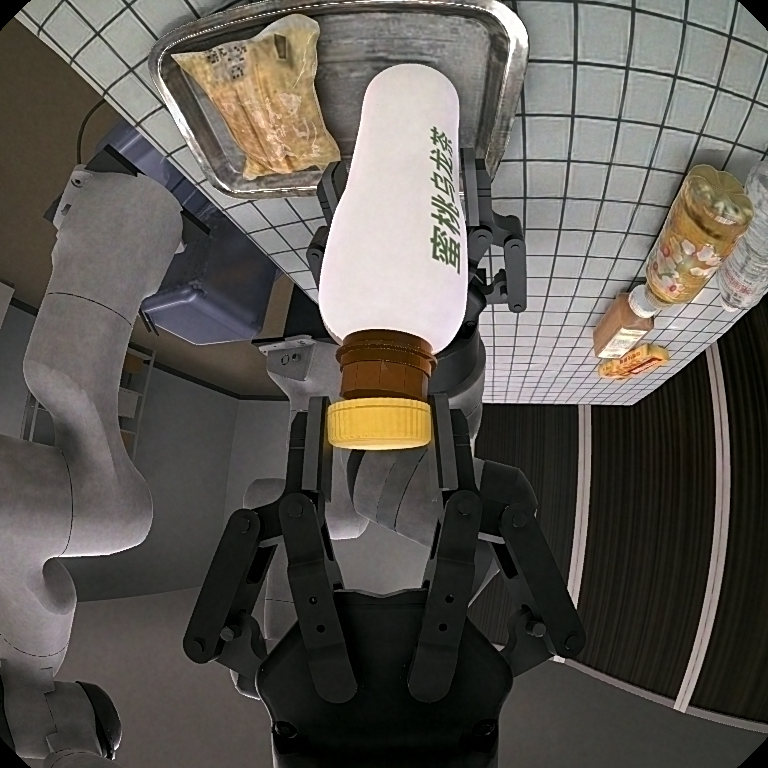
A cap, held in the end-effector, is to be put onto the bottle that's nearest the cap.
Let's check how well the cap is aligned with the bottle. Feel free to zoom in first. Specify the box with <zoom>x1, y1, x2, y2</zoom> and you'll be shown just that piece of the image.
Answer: <zoom>300, 330, 490, 520</zoom>
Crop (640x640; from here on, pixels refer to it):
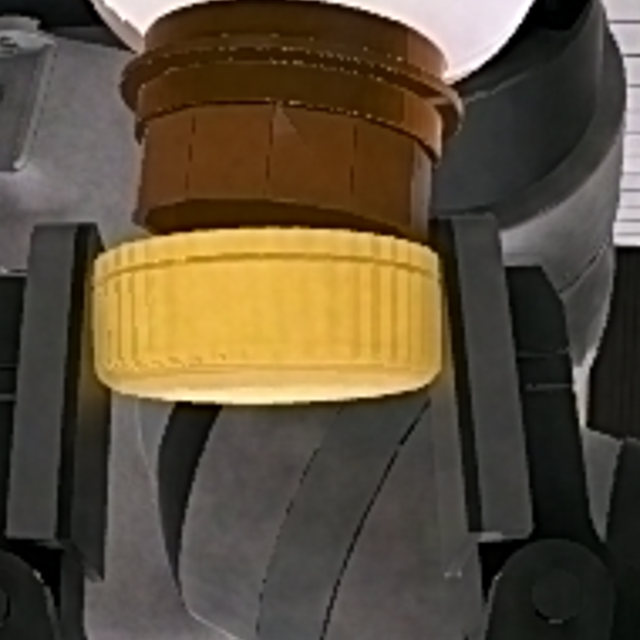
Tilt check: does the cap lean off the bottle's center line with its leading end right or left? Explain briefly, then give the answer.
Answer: Leading end at (266, 267)
10 mm back along its center line: (267, 354)
If it were straight, that would be at (257, 353)
The difference has a component of 9.9 px right
At about 8.89 px/mm, that's 9.9 / 8.89 = 1.1 mm
Its rear end leans asin(1.1 / 10) = 6° that way, so its leading end points left
=> left
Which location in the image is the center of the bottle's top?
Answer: (277, 234)
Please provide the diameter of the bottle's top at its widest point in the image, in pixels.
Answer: 294
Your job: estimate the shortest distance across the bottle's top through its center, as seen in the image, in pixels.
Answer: 63
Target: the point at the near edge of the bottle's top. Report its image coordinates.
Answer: (281, 199)
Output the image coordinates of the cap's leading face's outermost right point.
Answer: (439, 265)
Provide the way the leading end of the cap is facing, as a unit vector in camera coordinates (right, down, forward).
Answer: [-0.02, -0.96, 0.27]
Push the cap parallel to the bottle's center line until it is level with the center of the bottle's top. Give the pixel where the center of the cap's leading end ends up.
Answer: (270, 233)
